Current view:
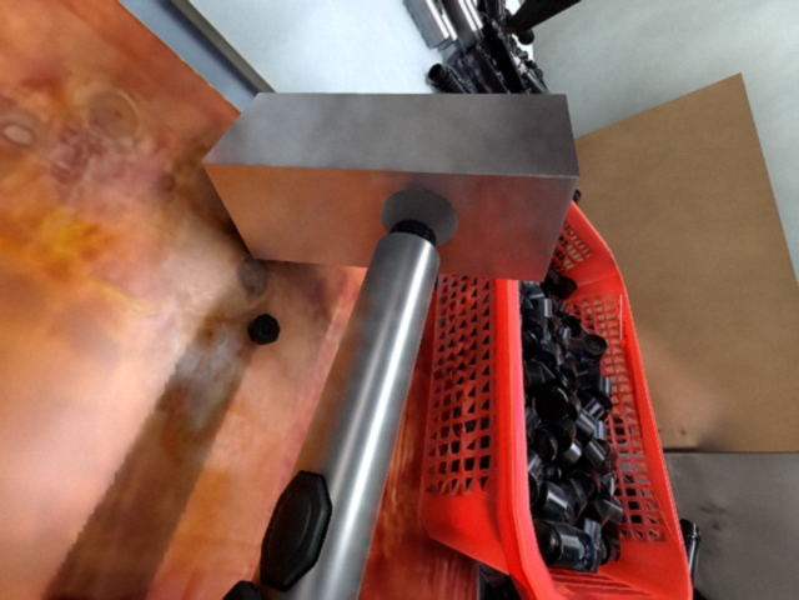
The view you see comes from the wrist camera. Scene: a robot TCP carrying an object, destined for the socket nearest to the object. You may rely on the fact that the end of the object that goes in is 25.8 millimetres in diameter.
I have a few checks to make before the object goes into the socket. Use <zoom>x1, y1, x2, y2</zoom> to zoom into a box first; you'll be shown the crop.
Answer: <zoom>290, 120, 640, 470</zoom>
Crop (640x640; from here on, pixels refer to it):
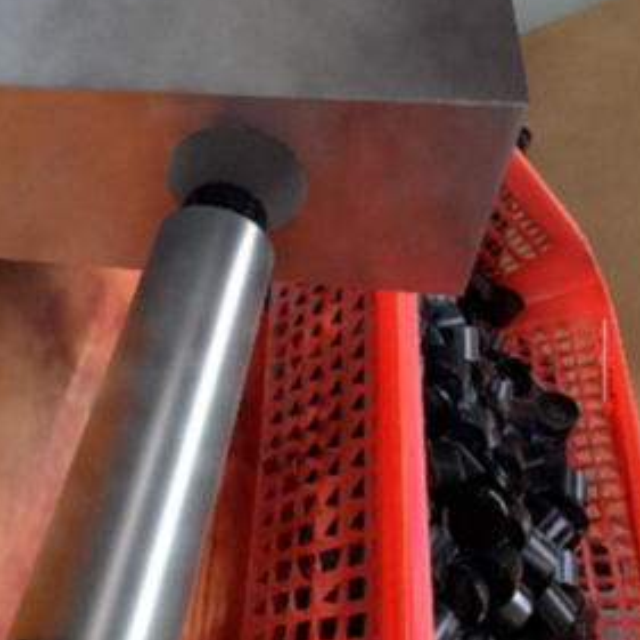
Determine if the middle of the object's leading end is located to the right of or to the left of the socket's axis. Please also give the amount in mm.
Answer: 0.7 mm left
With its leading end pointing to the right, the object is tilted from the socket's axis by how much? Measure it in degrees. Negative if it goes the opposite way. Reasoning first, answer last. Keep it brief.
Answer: Leading end at [226, 209]
50 mm back along its center line: [166, 404]
If it were straight, that would be at [184, 400]
The difference has a component of 16.9 px to the left
At about 5.46 px/mm, that's 16.9 / 5.46 = 3.1 mm
Its rear end leans asin(3.1 / 50) = 4° that way, so its leading end points to the right
=> 4
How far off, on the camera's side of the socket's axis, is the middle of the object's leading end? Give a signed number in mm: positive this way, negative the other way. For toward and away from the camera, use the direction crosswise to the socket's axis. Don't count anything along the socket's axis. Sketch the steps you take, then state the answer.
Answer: Leading end at [226, 209], socket at [235, 184]
Gap along the axis ≈ 3.0 mm
Pushed straight in, it lands at [228, 200]
Its miss has a component of 17.3 px further from the camera
Scale that way ≈ 3.38 px/mm
Offset = 17.3 / 3.38 = 5.1 mm
=> -5.1
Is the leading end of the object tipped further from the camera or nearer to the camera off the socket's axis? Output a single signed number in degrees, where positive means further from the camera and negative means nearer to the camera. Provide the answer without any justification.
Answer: -4
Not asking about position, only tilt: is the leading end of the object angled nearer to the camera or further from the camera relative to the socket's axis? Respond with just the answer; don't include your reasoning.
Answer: nearer
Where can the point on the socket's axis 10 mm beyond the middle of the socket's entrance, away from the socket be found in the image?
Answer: [228, 215]
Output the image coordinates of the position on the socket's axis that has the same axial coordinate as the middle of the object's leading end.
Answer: [233, 193]
